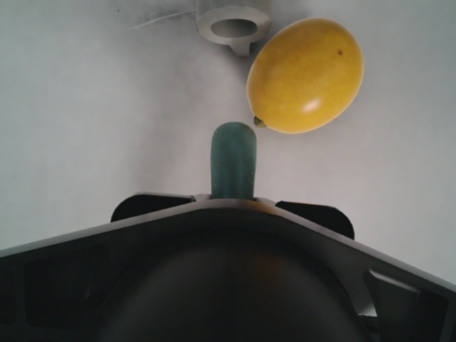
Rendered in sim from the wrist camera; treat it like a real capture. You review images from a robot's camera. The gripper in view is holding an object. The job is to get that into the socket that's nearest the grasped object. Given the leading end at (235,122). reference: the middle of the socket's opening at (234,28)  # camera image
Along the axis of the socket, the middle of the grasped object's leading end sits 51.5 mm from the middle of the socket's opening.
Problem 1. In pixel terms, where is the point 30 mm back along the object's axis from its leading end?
(232,178)

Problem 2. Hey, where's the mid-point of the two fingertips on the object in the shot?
(231,215)

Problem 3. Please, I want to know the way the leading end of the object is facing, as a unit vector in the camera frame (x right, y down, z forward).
[0.06, -1.00, 0.03]

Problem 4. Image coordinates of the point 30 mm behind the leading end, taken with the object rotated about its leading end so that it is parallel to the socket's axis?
(235,178)

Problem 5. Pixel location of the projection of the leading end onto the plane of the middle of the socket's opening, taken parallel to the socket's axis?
(235,24)

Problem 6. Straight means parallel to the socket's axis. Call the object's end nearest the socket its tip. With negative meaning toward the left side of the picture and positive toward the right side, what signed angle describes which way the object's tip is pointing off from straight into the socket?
+4°

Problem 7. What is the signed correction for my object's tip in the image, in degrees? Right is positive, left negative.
-4°

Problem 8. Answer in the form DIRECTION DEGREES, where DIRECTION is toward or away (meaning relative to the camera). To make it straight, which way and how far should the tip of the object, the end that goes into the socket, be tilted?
toward 4

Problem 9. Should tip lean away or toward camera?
toward

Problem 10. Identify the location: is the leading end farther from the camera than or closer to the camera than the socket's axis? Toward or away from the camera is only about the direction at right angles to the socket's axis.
Closer
